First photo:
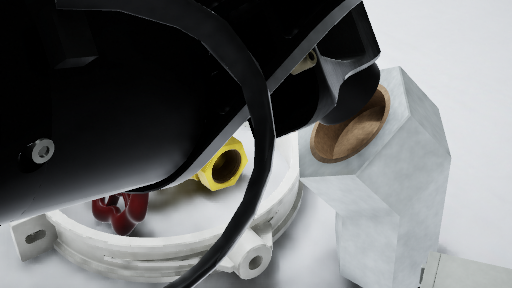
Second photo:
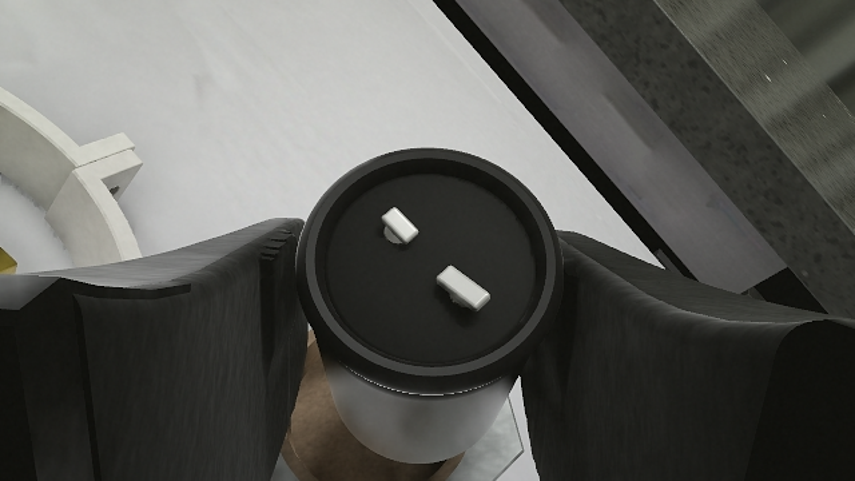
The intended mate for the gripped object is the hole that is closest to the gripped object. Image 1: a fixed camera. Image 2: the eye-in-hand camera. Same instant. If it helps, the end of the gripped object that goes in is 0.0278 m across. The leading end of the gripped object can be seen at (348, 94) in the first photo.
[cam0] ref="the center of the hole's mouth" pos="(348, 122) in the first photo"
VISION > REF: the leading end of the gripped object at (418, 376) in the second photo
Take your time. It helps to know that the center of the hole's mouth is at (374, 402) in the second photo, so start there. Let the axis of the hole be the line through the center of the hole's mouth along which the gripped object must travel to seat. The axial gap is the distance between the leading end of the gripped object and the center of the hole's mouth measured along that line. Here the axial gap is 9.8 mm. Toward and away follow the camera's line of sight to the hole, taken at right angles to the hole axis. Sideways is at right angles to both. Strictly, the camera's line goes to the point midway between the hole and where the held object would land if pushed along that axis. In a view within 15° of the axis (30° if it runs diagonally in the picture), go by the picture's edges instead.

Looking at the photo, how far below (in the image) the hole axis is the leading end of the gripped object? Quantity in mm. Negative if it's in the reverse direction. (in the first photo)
-6.8

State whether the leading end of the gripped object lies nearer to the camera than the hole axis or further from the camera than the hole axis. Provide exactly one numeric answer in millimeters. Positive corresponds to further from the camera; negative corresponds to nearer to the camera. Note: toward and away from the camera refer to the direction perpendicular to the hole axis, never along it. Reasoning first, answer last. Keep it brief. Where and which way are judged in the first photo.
The first photo: leading end at (348, 94), hole at (348, 122)
The second photo: leading end at (418, 376), hole at (374, 402)
Let g be the gap along the axis, d the offset away from the first photo's camera, and s the offset downward in the first photo
s ≈ -6.8 mm
In the first photo it looks 6.6 mm out along the axis: 0.83 g + 0.56 d + 0.01 s = 6.6
In the second photo it looks 3.8 mm out along the axis: 0.22 g + 0.81 d - 0.55 s = 3.8
Solving: g = 9.8 mm, d = -2.6 mm
=> -2.6

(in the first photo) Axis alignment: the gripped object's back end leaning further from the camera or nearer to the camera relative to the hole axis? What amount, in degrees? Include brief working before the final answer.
Leading end at (348, 94)
10 mm back along its center line: (330, 76)
If it were straight, that would be at (331, 76)
The difference has a component of 0.6 px further from the camera
At about 1.54 px/mm, that's 0.6 / 1.54 = 0.4 mm
Its back end leans asin(0.4 / 10) = 2° that way, so its leading end points nearer to the camera
=> Further, 2°
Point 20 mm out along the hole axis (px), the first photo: (313, 88)
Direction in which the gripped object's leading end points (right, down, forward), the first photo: [0.67, 0.58, 0.47]
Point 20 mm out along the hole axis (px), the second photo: (374, 371)
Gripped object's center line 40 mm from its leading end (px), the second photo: (429, 271)
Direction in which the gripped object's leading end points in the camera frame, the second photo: [-0.04, 0.46, 0.89]
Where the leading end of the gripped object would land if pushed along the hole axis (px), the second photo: (415, 391)
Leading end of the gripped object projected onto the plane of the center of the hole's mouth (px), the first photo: (365, 111)
